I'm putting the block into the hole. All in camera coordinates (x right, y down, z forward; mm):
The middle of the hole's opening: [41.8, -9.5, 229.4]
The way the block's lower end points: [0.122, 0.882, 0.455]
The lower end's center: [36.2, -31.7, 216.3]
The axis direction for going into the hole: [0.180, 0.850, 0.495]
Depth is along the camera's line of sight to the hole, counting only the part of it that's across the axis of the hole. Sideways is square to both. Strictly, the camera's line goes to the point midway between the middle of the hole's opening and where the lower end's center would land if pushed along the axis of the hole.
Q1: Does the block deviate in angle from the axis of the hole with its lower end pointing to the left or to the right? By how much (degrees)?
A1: left, 3 degrees
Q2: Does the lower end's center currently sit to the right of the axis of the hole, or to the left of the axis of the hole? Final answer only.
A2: left
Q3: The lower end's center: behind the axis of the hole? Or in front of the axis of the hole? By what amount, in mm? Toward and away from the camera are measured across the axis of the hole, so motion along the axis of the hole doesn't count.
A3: in front, 0.2 mm
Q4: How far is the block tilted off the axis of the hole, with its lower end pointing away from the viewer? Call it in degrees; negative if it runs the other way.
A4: -3
